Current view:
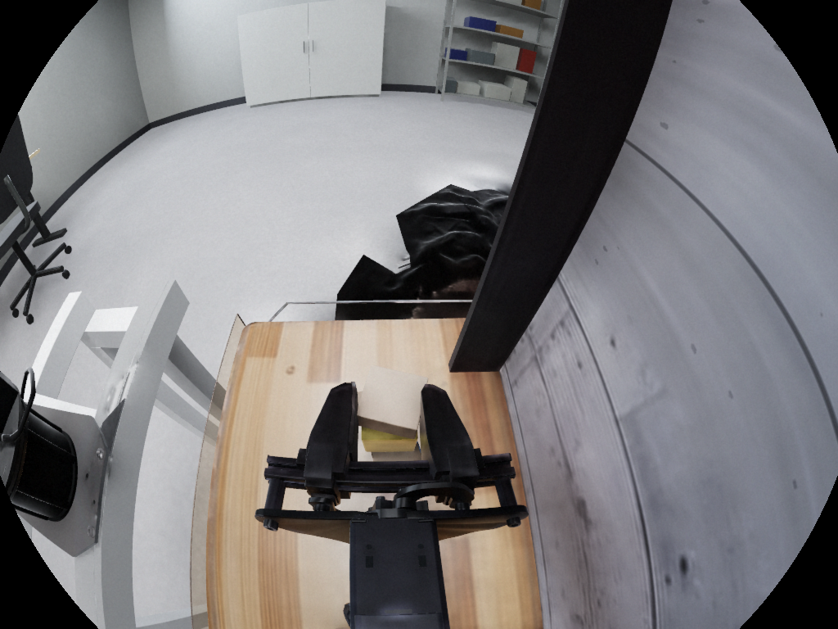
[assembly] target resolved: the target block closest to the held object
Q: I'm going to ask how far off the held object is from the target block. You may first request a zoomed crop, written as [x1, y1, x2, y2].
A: [340, 340, 470, 470]
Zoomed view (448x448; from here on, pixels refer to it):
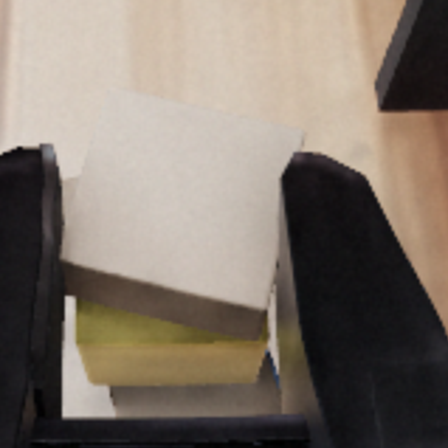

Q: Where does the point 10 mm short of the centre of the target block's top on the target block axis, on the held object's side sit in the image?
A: (170, 236)

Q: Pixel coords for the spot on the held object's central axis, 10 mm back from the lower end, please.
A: (183, 204)

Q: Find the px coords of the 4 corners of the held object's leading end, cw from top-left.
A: (112, 130), (295, 172), (258, 344), (58, 295)

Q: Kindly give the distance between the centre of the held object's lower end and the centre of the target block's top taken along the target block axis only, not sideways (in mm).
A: 5.5

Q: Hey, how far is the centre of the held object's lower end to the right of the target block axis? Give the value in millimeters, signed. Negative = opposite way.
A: 1.6

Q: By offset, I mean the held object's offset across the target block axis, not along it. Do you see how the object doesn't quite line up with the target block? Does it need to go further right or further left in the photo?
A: It needs to go further left.

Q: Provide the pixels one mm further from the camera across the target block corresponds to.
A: 6.1

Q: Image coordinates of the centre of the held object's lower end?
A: (181, 233)

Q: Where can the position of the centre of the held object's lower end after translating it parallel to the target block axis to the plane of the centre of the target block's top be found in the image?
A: (181, 245)

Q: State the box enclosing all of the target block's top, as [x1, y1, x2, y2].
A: [72, 176, 271, 345]

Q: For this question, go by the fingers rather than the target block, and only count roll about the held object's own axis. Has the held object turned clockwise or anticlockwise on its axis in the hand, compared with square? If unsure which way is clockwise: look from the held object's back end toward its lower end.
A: Clockwise

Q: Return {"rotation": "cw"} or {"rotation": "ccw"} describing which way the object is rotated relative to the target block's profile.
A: {"rotation": "cw"}

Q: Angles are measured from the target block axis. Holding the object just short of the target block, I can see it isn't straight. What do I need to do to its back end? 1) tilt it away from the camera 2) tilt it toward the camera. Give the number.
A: 2

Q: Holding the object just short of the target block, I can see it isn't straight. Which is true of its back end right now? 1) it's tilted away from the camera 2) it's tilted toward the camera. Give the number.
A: 1

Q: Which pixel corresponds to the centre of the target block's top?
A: (170, 259)

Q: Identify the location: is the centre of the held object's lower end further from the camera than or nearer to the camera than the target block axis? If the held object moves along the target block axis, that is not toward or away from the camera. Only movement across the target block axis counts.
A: Further

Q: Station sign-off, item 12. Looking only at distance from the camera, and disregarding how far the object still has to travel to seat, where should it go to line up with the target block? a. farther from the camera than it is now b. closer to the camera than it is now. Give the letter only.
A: b
